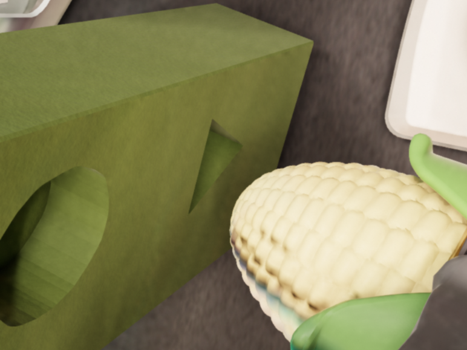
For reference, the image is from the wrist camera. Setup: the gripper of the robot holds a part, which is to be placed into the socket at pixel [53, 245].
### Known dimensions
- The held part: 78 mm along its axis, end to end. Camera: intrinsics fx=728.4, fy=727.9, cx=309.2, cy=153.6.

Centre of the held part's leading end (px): (239, 202)
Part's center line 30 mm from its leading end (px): (380, 277)
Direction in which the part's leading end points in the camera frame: [-0.85, -0.42, 0.32]
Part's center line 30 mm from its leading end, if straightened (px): (385, 270)
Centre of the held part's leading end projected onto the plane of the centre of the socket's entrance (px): (143, 157)

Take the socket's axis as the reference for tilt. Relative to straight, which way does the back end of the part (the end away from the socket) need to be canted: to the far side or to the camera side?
Far side

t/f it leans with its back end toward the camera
true

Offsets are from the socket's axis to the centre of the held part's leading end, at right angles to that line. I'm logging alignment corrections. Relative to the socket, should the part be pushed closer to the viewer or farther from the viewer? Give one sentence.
It should be pushed closer to the viewer.

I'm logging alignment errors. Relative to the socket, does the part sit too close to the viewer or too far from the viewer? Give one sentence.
It sits too far from the viewer.

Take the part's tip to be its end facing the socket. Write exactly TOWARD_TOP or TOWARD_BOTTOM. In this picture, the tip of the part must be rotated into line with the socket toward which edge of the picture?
TOWARD_BOTTOM

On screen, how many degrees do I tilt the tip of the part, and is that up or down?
3°, down
